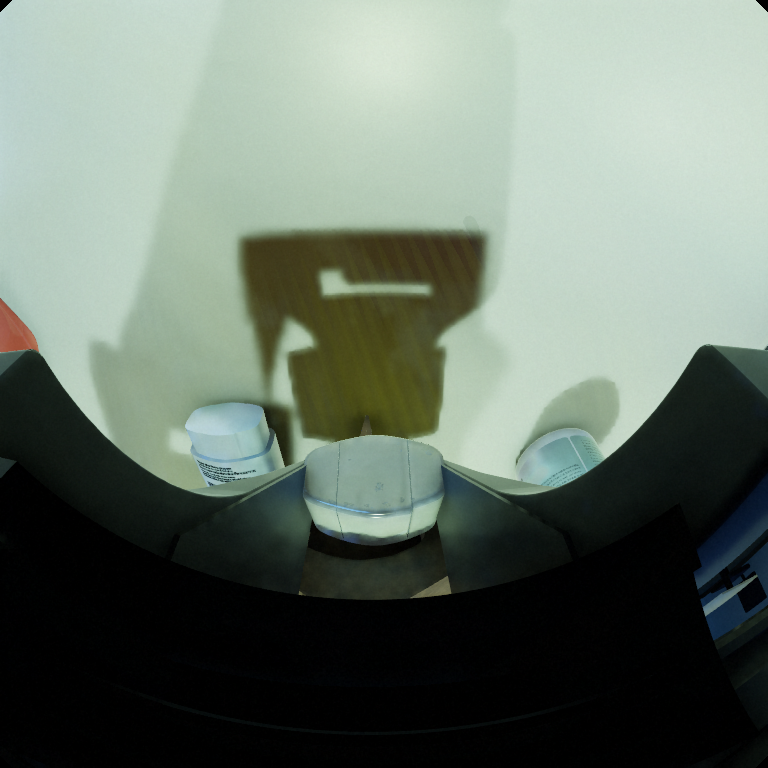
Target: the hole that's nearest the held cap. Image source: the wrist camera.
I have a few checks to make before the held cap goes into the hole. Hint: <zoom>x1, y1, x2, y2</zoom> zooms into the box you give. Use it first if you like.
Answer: <zoom>270, 400, 530, 660</zoom>
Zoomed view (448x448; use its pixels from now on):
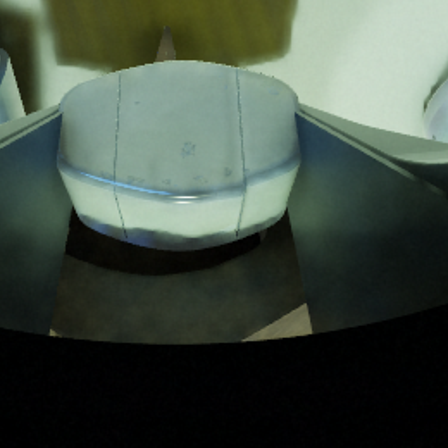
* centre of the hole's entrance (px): (157, 212)
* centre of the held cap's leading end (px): (180, 184)
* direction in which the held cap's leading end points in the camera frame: [0.00, 0.69, 0.73]
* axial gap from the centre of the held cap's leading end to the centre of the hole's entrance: 5.0 mm
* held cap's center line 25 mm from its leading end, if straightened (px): (175, 103)
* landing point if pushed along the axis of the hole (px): (181, 197)

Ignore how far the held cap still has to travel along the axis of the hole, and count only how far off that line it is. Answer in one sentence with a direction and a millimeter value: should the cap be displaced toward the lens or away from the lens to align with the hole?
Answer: It should be displaced 3.5 mm toward the lens.

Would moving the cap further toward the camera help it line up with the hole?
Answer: Yes

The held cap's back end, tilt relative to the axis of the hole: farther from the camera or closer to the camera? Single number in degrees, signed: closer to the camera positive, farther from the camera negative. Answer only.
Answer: +13

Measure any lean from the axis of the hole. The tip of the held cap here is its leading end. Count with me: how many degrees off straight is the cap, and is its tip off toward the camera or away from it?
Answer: 13 degrees, away from the camera.

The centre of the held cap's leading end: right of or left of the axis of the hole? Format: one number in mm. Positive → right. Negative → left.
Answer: +5.5

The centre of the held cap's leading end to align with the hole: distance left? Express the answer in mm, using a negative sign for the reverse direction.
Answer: +5.5
